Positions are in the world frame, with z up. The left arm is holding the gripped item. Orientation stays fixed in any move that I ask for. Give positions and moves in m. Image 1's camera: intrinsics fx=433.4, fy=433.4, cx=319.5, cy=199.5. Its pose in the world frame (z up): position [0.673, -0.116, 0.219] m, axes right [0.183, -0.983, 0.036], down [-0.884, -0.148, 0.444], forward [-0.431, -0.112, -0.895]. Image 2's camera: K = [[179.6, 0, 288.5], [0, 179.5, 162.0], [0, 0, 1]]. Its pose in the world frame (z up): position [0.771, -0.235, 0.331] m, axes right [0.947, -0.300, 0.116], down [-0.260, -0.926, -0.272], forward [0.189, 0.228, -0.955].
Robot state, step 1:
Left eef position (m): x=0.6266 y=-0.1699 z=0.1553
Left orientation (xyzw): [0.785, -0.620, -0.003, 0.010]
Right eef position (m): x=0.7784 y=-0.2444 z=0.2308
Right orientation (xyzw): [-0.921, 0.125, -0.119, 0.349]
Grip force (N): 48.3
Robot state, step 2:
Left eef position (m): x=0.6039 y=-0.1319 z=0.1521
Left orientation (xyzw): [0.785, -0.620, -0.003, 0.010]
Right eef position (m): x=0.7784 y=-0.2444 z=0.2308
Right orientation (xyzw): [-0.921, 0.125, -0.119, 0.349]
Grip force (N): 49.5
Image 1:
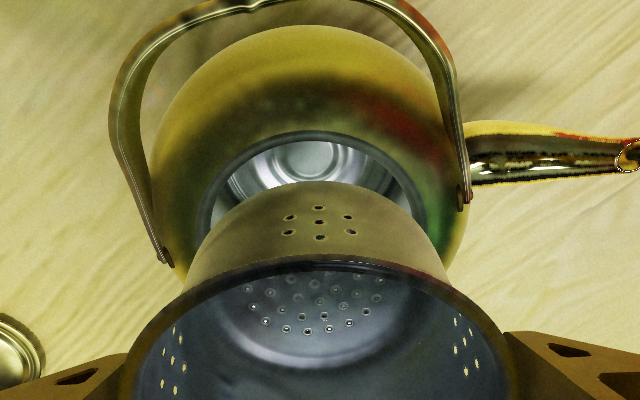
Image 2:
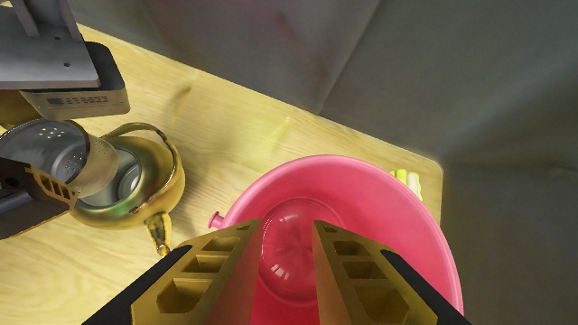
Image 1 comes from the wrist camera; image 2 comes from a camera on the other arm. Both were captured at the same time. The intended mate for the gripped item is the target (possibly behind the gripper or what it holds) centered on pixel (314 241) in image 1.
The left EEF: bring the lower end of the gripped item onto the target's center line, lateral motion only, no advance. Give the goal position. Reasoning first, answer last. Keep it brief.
Now at x=0.6039 y=-0.1319 z=0.1521
Move by x=-0.0059 y=-0.0013 z=0.0000
x: 0.6039 - 0.0059 = 0.5980
y: -0.1319 - 0.0013 = -0.1332
z: 0.1521 + 0.0000 = 0.1521
Answer: x=0.5980 y=-0.1332 z=0.1521

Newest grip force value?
49.5 N

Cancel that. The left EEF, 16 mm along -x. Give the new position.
x=0.5879 y=-0.1319 z=0.1521
